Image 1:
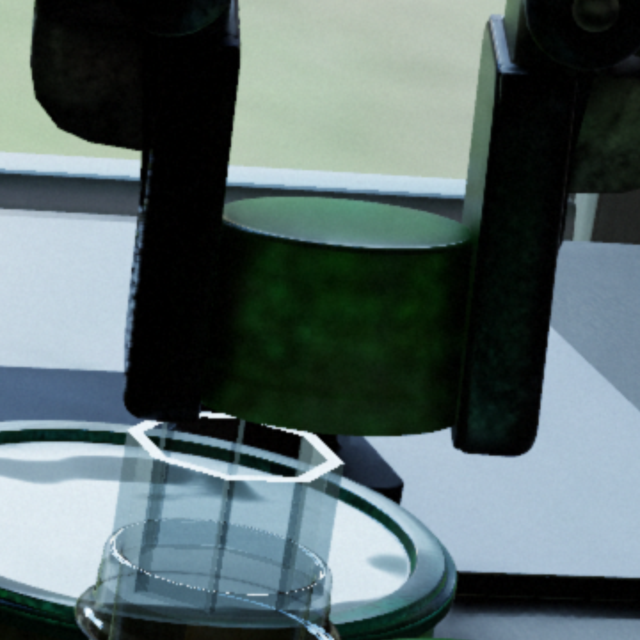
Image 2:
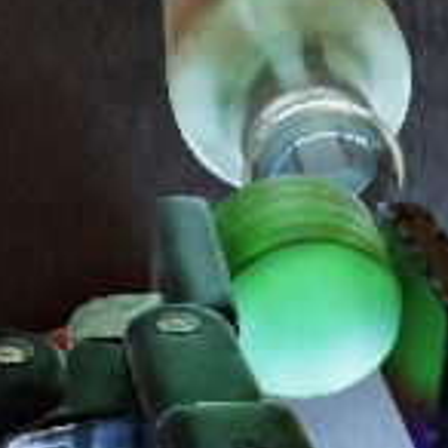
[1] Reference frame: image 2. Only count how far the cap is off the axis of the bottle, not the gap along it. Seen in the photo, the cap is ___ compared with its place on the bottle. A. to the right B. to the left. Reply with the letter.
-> B

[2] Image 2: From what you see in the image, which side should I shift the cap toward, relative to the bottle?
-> The right

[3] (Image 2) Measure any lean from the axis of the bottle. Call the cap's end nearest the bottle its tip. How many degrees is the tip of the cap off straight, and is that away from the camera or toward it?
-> 6°, toward the camera

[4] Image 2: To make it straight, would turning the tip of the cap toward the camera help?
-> No
